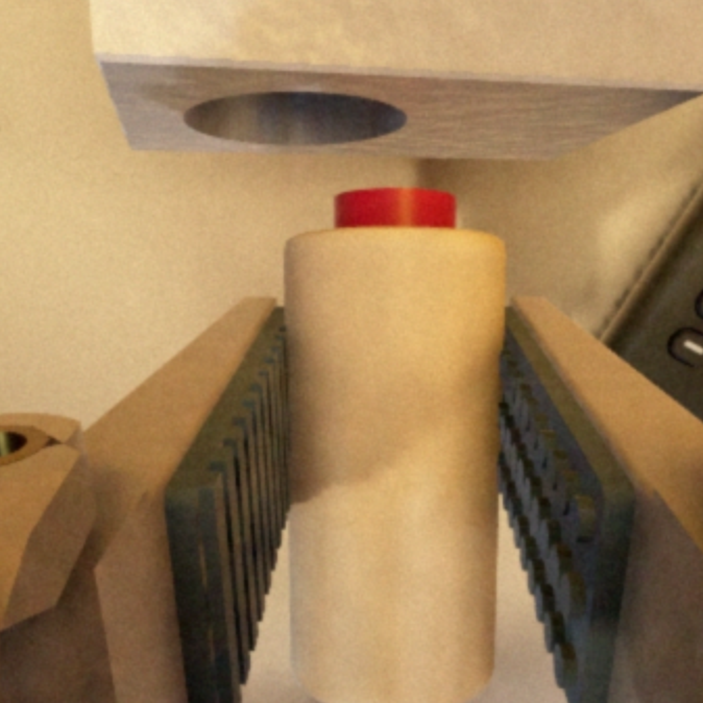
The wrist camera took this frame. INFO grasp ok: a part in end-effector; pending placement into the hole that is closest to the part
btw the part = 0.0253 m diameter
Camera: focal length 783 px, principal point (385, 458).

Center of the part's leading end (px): (394, 198)
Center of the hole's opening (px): (296, 122)
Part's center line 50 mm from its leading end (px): (392, 618)
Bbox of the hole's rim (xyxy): [182, 91, 407, 145]
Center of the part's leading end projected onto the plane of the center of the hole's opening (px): (393, 104)
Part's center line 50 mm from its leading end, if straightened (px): (402, 615)
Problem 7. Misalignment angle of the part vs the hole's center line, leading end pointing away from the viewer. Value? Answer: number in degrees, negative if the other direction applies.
1
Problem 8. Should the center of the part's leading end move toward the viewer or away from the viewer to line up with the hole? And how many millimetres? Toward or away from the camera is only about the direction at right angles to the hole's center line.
Away, 8 mm
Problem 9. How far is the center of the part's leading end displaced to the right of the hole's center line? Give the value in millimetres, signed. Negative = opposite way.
11
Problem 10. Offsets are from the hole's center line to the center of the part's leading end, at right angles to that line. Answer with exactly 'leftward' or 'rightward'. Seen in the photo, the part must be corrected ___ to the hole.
leftward
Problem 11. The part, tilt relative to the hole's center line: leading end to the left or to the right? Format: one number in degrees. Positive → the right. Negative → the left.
1
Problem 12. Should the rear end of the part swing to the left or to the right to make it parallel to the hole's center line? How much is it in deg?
Right, 1°
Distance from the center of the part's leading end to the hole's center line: 14 mm
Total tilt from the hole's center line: 2°
